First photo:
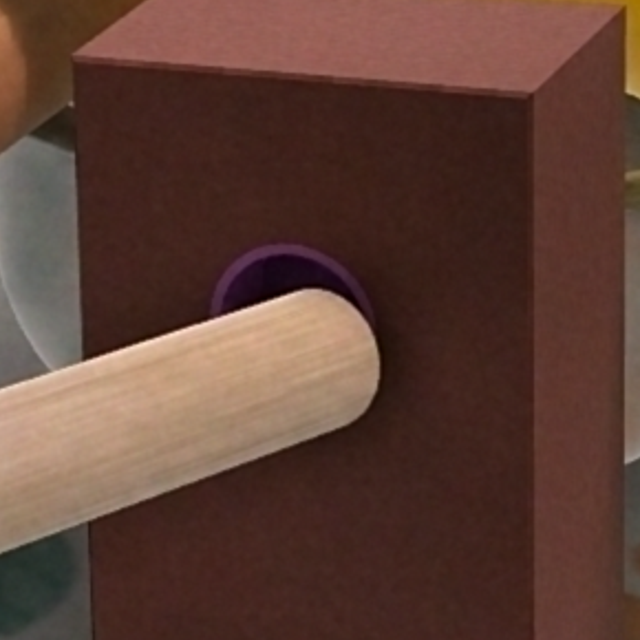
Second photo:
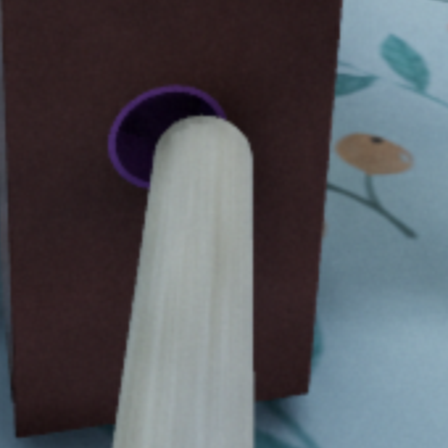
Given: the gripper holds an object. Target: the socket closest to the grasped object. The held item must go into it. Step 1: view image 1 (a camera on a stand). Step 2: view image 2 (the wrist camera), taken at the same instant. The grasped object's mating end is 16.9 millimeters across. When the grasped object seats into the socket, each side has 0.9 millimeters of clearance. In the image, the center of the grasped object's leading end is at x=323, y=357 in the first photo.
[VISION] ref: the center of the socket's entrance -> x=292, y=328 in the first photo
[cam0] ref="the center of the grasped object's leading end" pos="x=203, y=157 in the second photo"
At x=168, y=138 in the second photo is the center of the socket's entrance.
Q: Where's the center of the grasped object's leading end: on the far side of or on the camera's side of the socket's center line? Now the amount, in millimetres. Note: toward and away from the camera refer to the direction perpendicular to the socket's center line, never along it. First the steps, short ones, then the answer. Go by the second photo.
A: The second photo: leading end at x=203, y=157, socket at x=168, y=138
The first photo: leading end at x=323, y=357, socket at x=292, y=328
Let g be the gap along the axis, d the offset away from the second photo's camera, and s the offset to the right in the second photo
s ≈ 4.6 mm
In the second photo it looks 5.0 mm out along the axis: 0.58 g + 0.81 d - 0.01 s = 5.0
In the first photo it looks 5.1 mm across the axis (down is positive): 0.88 d + 0.48 s = 5.1
Solving: g = 4.1 mm, d = 3.3 mm
Answer: Far side, 3.3 mm
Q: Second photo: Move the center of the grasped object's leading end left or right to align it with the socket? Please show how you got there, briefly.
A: Leading end at x=203, y=157, socket at x=168, y=138
Gap along the axis ≈ 4.1 mm
Pushed straight in, it lands at x=198, y=144
Its miss has a component of 26.4 px right
Scale that way ≈ 5.75 px/mm
Offset = 26.4 / 5.75 = 4.6 mm
Answer: Left
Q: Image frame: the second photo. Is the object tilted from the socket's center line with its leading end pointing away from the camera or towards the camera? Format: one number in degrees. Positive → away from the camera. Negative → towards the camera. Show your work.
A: Leading end at x=203, y=157
50 mm back along its center line: x=191, y=342
If it were straight, that would be at x=279, y=368
The difference has a component of 46.3 px towards the camera
At about 5.47 px/mm, that's 46.3 / 5.47 = 8.5 mm
Its tail end leans asin(8.5 / 50) = 10° that way, so its leading end points away from the camera
Answer: 10
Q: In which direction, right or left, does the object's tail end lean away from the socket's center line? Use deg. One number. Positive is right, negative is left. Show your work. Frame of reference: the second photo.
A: Leading end at x=203, y=157
50 mm back along its center line: x=191, y=342
If it were straight, that would be at x=279, y=368
The difference has a component of 74.1 px left
At about 7.43 px/mm, that's 74.1 / 7.43 = 10.0 mm
Its tail end leans asin(10.0 / 50) = 12° that way, so its leading end points right
Answer: -12
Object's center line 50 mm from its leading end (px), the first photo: x=79, y=443
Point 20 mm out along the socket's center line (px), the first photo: x=235, y=382
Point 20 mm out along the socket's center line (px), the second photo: x=191, y=209
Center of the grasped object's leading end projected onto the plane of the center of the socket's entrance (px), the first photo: x=335, y=346
